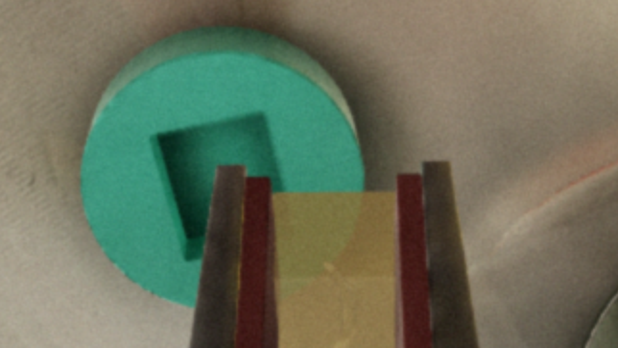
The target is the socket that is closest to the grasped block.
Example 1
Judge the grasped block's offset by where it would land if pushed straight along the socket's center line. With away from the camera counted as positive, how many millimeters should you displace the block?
5 mm

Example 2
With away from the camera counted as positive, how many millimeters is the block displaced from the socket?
-5 mm

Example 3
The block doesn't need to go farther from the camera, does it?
Yes, it does.

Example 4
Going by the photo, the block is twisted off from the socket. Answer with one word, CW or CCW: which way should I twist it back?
CCW

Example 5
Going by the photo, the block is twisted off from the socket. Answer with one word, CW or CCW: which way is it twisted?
CW

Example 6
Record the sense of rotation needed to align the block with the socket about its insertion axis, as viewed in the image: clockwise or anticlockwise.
anticlockwise

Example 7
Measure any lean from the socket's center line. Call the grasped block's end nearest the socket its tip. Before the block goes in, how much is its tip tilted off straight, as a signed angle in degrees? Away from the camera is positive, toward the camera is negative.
-26°

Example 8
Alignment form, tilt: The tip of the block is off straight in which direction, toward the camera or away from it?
The tip is off straight by 26° toward the camera.

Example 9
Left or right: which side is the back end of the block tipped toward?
Left

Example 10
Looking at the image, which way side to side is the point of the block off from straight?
Right

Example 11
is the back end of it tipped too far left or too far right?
left

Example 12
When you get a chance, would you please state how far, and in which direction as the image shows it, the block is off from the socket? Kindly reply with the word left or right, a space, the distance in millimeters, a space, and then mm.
right 16 mm

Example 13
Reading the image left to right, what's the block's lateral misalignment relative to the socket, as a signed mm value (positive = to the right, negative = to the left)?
+16 mm

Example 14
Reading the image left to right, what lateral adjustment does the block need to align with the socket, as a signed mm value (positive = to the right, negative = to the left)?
-16 mm
